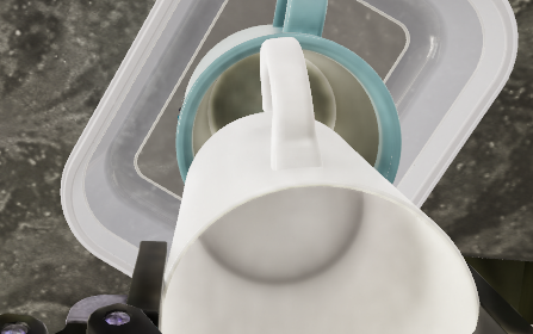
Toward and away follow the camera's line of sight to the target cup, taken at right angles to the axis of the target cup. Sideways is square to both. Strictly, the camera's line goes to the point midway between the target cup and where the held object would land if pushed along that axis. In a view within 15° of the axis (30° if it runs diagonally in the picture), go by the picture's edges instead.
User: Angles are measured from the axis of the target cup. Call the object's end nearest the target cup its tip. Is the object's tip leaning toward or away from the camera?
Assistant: It's leaning toward the camera.
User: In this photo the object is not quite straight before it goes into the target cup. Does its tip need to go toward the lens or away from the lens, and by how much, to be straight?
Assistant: Away from the lens, 4°
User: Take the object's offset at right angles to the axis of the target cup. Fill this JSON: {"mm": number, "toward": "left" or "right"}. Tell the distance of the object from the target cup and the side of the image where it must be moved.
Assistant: {"mm": 11, "toward": "right"}
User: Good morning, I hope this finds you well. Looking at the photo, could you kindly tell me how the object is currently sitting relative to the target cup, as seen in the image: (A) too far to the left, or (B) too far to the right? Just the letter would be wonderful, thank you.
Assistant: A
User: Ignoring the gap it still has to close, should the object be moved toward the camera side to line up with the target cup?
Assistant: Yes
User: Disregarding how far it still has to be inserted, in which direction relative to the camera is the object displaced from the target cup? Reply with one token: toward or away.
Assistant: away
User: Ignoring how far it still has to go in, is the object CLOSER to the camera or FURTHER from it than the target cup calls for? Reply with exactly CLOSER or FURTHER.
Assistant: FURTHER
